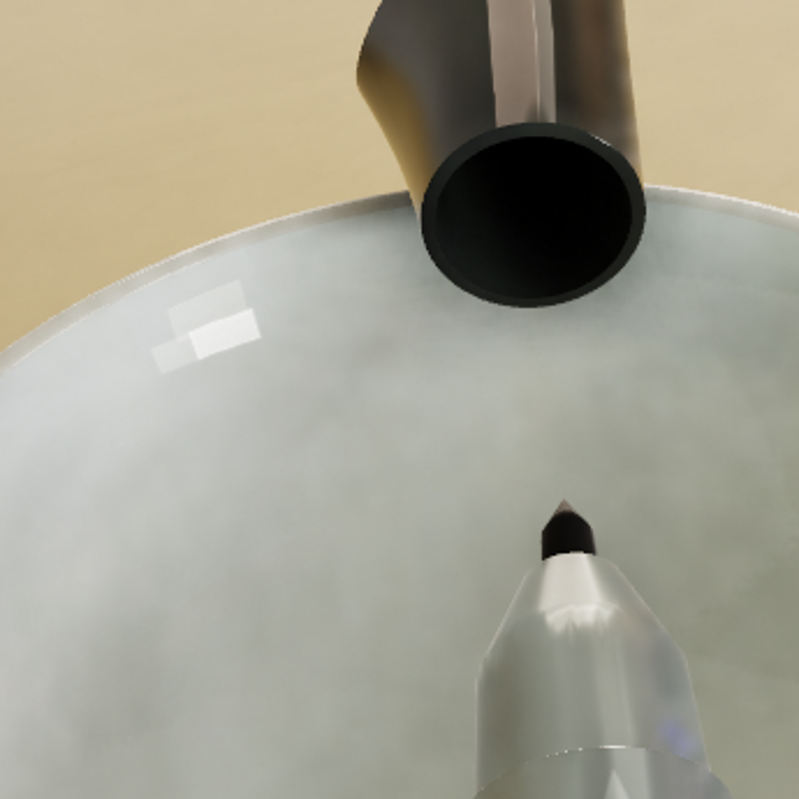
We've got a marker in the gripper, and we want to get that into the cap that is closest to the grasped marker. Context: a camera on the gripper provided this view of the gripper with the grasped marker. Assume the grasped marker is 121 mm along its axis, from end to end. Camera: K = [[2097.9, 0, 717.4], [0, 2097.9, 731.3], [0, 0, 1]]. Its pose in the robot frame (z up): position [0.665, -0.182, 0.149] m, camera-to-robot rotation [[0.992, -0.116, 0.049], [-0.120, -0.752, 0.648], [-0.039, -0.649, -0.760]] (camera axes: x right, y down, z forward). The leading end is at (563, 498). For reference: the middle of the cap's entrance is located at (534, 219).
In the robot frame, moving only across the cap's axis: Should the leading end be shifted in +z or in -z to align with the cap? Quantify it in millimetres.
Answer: 3.4 mm -z
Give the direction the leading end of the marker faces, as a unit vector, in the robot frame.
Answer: [0.00, 1.00, 0.08]
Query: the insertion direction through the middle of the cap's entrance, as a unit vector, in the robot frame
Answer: [0.00, 1.00, 0.01]
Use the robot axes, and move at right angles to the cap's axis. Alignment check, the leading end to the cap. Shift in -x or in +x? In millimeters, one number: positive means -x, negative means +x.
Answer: 0.0
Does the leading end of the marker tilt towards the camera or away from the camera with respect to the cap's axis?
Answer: towards
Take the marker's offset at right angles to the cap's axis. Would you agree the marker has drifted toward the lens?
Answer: Yes
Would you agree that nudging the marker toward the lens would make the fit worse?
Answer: Yes
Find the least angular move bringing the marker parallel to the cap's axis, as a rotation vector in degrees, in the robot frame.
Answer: [-4, 0, 0]
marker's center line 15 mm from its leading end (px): (583, 695)
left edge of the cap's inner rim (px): (435, 228)
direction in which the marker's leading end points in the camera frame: [-0.12, -0.80, 0.59]
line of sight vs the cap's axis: 36°
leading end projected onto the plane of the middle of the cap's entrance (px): (529, 179)
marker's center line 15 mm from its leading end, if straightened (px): (583, 684)
